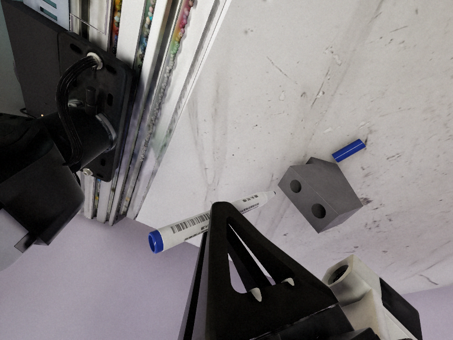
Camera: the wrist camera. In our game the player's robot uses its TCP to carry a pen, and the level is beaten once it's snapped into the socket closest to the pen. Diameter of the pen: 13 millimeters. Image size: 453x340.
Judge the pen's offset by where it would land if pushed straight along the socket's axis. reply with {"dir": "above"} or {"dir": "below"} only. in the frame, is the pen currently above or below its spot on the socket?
{"dir": "below"}
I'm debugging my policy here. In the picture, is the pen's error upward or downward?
Downward
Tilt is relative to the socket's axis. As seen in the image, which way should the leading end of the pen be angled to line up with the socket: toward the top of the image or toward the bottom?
bottom
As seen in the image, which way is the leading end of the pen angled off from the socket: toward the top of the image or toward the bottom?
top
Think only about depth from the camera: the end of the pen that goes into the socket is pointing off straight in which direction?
Away from the camera
